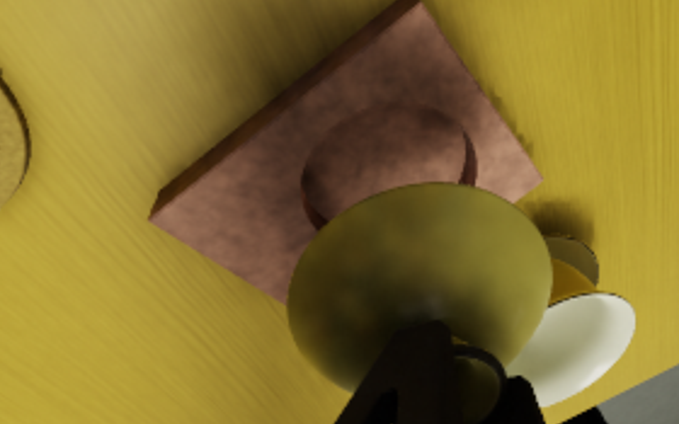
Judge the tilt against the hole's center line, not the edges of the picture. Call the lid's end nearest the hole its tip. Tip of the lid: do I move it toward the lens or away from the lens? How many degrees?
Toward the lens, 8°
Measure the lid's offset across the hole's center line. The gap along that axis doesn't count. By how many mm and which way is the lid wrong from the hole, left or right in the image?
3.5 mm left
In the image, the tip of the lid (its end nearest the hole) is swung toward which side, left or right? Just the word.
right
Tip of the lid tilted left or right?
Right
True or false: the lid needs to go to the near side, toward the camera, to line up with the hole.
False
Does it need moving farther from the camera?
Yes.
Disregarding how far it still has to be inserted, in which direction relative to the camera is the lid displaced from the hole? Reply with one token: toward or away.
toward
